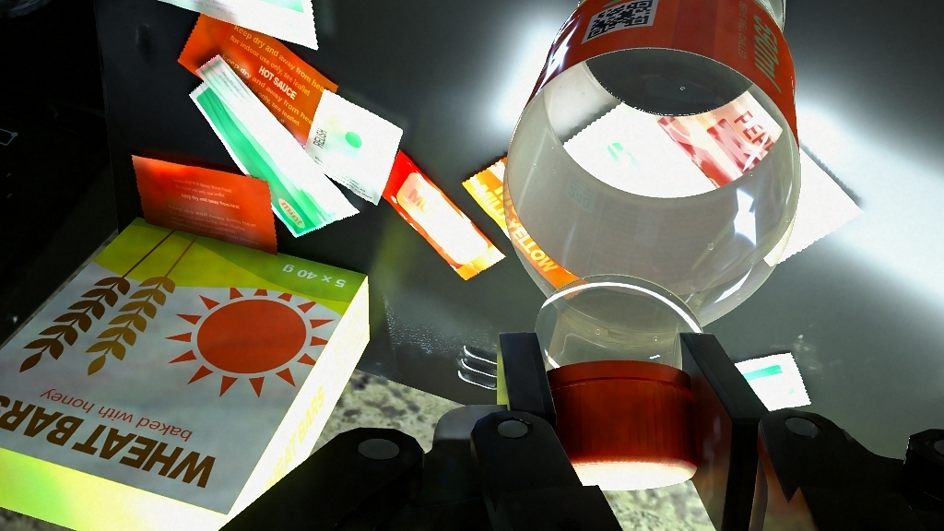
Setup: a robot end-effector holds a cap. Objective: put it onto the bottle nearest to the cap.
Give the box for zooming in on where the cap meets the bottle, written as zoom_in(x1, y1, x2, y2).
zoom_in(490, 150, 840, 500)
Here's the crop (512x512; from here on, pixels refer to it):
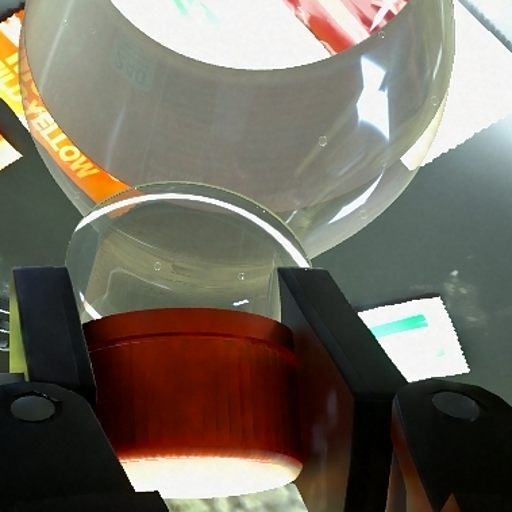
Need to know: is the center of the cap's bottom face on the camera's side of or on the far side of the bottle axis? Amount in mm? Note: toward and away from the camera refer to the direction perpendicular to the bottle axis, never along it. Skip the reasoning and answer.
0.4 mm to the far side
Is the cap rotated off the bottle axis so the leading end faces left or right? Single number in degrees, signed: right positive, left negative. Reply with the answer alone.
-12
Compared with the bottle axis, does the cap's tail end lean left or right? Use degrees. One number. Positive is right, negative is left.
12
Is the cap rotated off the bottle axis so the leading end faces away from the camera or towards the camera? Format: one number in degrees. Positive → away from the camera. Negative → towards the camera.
-28
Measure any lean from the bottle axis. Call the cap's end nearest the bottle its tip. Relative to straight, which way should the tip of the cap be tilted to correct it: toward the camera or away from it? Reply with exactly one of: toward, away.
away
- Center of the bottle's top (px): (186, 286)
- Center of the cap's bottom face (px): (175, 344)
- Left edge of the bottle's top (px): (63, 263)
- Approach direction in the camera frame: [0.25, -0.60, 0.76]
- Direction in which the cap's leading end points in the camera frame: [0.02, -0.91, 0.42]
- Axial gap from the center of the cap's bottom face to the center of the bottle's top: 10.4 mm
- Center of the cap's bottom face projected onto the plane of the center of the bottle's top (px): (185, 288)
